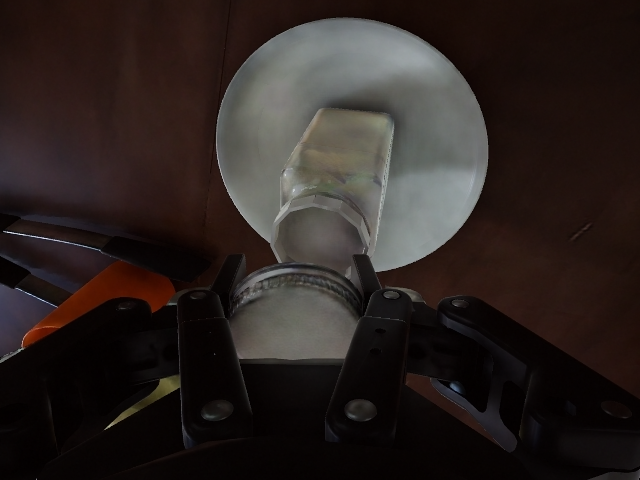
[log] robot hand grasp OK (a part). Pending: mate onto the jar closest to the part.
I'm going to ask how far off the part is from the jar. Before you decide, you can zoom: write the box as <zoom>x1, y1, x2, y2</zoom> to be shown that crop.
<zoom>90, 130, 380, 420</zoom>
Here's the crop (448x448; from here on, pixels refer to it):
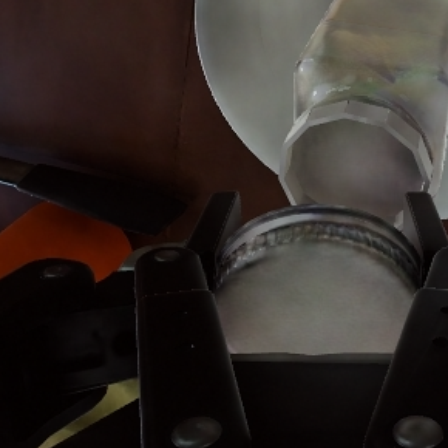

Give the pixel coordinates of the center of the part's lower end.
(319, 285)

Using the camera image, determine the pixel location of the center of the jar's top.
(352, 180)

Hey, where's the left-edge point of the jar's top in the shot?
(279, 156)

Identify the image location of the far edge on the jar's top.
(333, 235)

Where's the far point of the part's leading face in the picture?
(297, 354)

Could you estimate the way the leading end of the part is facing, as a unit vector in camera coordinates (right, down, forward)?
[0.00, -0.57, 0.82]

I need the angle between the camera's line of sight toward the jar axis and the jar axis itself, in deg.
37

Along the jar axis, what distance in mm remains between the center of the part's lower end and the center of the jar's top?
36.2 mm

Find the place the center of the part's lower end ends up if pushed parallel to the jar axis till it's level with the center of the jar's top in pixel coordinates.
(353, 185)

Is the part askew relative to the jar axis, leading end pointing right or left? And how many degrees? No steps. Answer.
11° left

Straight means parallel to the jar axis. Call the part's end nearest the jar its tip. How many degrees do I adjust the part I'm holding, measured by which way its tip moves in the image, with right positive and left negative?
11°

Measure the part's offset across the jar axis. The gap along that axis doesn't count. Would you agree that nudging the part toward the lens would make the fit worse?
No
